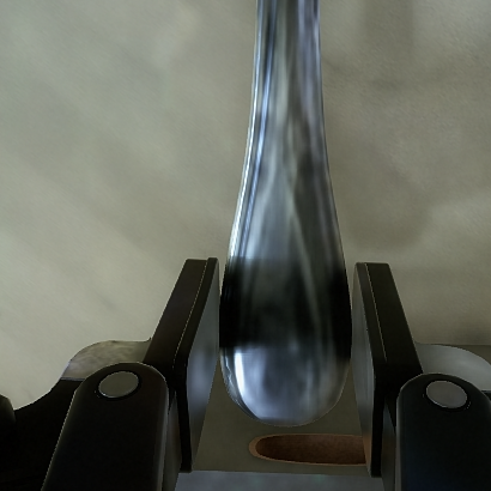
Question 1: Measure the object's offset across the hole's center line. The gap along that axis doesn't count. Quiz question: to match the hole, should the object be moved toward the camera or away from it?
Away from it
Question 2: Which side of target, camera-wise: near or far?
Near.
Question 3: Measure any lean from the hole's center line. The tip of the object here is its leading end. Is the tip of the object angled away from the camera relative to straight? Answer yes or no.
no
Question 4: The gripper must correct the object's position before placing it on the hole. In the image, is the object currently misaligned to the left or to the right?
To the left
